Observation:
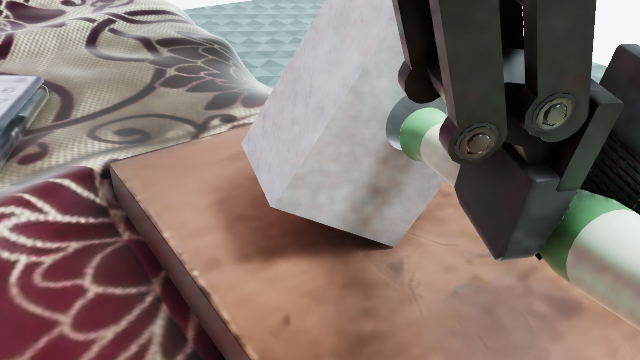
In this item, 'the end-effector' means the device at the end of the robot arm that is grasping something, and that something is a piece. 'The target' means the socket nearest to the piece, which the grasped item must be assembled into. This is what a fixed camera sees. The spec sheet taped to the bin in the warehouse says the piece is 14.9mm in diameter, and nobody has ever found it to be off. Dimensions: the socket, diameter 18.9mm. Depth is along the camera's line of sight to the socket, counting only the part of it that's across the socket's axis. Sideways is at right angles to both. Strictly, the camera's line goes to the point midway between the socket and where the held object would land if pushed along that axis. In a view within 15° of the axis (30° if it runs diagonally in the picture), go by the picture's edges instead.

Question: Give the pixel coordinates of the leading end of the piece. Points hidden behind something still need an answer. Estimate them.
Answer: x=422, y=133
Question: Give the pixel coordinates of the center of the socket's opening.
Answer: x=416, y=121
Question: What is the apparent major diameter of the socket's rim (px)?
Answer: 70 px
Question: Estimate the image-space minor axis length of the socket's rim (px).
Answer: 51 px
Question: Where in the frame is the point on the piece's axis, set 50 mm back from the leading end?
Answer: x=534, y=205
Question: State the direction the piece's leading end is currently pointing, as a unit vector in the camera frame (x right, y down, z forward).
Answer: [-0.22, -0.35, 0.91]
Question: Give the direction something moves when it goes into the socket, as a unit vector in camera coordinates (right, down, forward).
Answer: [-0.35, -0.54, 0.77]
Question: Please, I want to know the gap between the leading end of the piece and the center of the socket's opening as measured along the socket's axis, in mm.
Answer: 4.3 mm
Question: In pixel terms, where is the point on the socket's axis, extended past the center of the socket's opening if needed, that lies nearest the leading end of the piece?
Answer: x=424, y=128
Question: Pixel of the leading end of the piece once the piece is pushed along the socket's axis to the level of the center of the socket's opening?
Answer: x=414, y=126
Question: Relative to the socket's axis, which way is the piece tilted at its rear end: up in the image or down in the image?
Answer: Up
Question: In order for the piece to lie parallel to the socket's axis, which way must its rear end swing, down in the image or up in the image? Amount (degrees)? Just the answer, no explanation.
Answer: Down, 5°
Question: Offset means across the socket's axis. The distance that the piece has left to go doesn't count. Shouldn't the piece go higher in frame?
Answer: Yes
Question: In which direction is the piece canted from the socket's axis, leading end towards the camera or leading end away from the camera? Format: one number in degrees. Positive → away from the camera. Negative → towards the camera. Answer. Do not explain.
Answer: +14
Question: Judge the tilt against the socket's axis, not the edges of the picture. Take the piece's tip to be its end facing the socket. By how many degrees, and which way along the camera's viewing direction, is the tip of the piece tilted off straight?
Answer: 14° away from the camera
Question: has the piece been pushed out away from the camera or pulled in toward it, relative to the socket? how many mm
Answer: pushed out away from the camera, 0.9 mm
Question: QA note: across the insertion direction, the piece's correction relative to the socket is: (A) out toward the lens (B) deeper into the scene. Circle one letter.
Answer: A
